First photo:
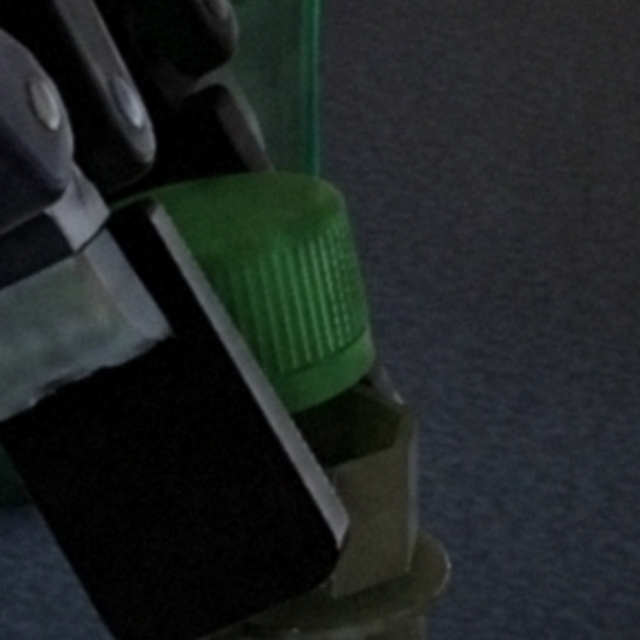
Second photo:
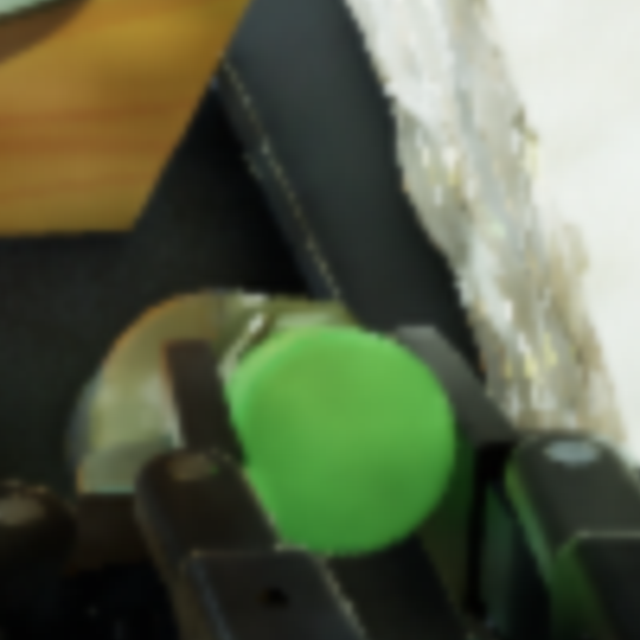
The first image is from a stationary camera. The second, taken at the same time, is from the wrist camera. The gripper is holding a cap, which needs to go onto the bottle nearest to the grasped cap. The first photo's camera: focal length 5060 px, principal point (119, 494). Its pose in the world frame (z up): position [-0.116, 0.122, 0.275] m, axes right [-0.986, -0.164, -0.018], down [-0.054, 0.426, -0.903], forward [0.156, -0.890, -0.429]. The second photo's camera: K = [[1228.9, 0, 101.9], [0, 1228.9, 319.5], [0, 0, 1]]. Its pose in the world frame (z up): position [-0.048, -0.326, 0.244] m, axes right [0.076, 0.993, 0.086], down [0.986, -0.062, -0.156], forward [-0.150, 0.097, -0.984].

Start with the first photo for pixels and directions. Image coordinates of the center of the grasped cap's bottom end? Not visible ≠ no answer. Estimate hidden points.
(230, 382)
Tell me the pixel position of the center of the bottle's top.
(303, 426)
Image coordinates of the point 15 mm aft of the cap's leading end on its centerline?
(199, 223)
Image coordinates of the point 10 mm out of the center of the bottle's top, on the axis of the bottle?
(302, 322)
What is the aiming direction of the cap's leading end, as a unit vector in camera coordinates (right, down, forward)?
[0.19, 0.93, 0.32]
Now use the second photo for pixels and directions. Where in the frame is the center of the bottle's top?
(314, 378)
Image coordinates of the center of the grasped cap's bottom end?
(319, 427)
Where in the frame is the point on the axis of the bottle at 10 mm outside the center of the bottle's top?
(335, 369)
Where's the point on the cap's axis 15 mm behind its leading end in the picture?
(345, 444)
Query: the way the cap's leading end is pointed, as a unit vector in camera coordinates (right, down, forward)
[-0.02, -0.04, 1.00]
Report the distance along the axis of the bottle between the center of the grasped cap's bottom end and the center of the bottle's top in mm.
3.4 mm
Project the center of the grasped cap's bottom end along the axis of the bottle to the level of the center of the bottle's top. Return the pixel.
(312, 429)
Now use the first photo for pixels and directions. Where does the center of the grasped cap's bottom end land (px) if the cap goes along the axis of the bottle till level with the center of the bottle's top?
(230, 417)
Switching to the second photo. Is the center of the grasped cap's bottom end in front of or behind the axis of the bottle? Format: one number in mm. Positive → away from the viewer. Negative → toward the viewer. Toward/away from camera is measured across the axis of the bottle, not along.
-2.6
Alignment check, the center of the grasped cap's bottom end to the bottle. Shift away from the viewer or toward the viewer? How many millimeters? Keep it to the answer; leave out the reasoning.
away, 2.6 mm
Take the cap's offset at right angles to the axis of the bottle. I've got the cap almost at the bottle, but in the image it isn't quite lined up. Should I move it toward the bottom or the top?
top
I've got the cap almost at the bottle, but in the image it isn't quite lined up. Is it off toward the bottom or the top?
bottom
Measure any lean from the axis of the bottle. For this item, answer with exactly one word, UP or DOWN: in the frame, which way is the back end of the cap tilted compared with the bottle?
DOWN
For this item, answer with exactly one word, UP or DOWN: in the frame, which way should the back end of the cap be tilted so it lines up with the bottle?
UP
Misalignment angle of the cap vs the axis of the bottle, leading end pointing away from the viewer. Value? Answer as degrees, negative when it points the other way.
7
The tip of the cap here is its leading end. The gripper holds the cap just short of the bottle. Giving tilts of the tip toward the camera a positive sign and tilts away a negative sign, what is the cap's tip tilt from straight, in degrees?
-7°
